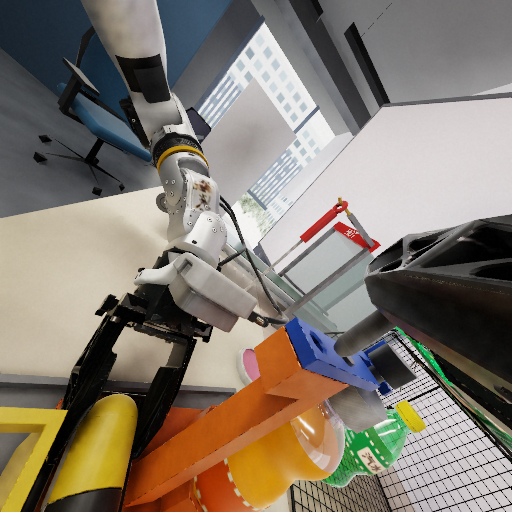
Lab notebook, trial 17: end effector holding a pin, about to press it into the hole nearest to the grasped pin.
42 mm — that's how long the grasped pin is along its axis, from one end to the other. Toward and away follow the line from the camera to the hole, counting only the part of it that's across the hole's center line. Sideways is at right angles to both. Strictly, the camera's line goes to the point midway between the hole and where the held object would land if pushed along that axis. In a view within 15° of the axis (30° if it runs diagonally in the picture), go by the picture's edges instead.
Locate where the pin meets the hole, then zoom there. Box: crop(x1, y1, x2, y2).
crop(270, 270, 410, 410)
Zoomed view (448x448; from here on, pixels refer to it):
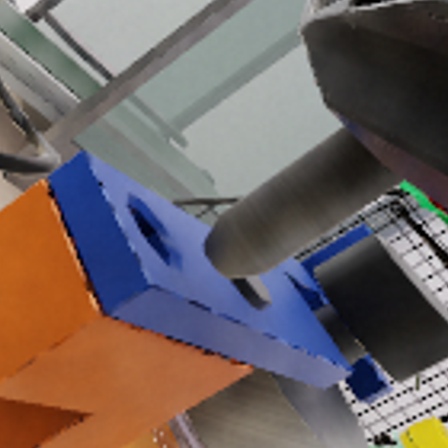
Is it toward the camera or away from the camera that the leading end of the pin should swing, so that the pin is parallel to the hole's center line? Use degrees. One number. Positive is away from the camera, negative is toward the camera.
+0.2
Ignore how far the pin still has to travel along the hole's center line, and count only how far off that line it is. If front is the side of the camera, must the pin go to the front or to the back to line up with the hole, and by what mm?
To the back, 5.3 mm.
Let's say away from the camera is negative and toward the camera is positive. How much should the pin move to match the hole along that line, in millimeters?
-5.3 mm
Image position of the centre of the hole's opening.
(154, 231)
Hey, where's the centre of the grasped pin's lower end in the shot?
(214, 262)
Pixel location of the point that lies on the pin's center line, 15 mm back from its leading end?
(327, 184)
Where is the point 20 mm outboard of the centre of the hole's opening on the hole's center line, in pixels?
(287, 139)
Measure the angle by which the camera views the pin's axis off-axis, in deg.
77.3°
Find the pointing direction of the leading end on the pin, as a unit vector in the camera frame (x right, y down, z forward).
[-0.71, 0.67, 0.23]
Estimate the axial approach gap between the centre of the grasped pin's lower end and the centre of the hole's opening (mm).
5.2 mm
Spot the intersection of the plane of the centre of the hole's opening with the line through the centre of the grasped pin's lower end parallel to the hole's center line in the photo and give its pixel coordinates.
(177, 286)
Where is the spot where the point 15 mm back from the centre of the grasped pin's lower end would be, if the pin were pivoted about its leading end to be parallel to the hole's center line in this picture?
(329, 187)
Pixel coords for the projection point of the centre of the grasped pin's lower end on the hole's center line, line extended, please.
(187, 208)
